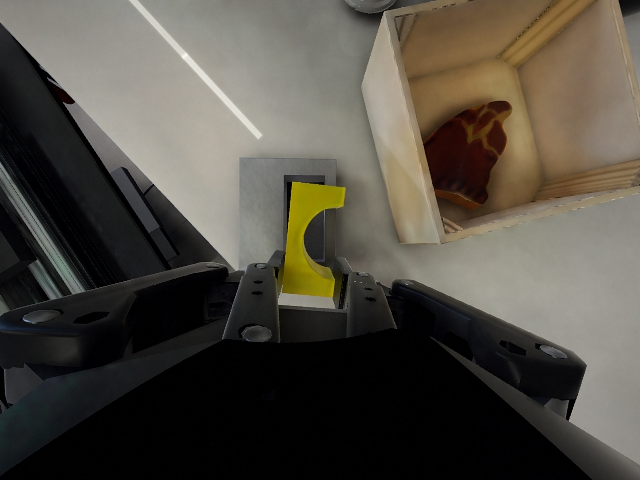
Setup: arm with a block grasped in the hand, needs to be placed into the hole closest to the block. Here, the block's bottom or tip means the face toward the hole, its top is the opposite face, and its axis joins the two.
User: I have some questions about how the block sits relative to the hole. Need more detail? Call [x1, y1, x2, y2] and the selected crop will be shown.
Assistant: [220, 70, 470, 320]
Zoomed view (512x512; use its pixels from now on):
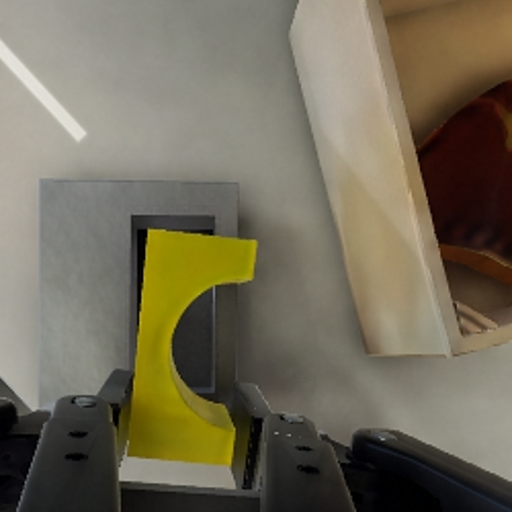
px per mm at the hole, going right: 2.9
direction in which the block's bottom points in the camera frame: [-0.05, -0.10, 0.99]
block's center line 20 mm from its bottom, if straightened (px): x=188, y=340
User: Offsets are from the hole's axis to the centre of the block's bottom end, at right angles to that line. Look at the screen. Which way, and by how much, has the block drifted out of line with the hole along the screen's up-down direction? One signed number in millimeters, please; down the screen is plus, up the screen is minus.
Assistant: +13 mm
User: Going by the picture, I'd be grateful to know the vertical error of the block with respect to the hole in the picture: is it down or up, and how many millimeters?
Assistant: Down, 13 mm
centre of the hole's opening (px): x=172, y=304
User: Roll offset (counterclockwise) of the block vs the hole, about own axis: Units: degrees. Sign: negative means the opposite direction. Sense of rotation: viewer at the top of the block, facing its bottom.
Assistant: -6
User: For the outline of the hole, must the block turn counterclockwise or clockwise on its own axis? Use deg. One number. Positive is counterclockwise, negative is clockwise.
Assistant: 6
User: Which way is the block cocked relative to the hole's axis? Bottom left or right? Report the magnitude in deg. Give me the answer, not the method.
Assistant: 1° left
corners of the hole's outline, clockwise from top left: x=130, y=214, x=215, y=215, x=214, y=393, x=129, y=393
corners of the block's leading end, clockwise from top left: x=154, y=242, x=241, y=253, x=221, y=433, x=137, y=425
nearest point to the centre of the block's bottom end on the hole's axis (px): x=171, y=302
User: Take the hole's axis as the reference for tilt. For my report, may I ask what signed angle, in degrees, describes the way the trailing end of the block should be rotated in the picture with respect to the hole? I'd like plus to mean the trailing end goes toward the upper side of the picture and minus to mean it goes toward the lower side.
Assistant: +5°
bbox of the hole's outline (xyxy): [129, 214, 215, 393]
